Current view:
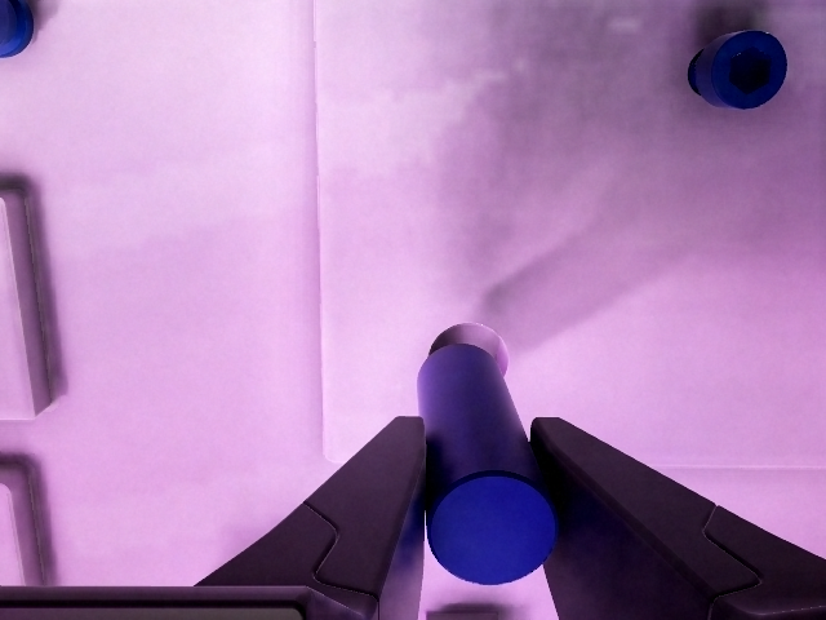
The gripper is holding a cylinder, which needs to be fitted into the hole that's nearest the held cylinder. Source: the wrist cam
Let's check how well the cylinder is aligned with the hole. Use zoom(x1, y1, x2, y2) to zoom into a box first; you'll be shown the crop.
zoom(280, 250, 650, 620)
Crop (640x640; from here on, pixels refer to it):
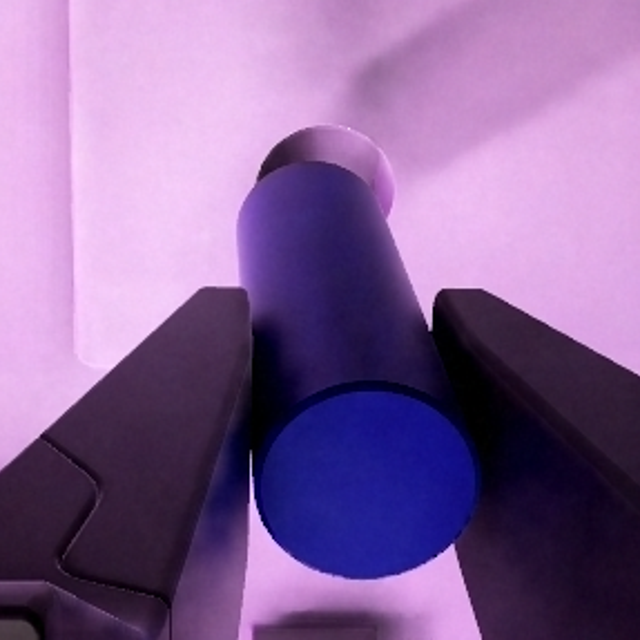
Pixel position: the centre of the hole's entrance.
(324, 192)
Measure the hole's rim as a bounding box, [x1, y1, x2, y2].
[256, 125, 394, 256]
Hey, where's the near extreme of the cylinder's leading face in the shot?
(295, 160)
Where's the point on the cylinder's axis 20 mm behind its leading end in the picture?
(325, 310)
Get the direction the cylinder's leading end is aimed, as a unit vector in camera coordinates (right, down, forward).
[-0.01, -0.27, 0.96]
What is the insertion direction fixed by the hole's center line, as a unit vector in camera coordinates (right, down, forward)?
[-0.01, -0.28, 0.96]
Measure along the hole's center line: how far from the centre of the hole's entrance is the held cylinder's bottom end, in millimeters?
17 mm
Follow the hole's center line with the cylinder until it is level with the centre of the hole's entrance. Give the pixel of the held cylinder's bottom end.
(300, 177)
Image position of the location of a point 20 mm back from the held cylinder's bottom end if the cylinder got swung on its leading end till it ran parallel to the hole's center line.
(325, 311)
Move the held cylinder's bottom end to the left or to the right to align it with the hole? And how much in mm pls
3 mm right
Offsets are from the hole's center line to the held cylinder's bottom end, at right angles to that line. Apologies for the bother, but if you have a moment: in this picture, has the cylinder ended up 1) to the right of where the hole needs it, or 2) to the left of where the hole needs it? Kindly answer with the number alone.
2
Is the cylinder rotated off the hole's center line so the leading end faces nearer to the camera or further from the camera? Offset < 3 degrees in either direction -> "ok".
ok
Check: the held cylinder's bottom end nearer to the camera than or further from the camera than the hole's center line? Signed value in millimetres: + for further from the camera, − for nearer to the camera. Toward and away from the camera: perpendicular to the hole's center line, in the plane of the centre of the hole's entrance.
-2
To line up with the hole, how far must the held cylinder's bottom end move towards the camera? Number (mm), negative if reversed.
-2
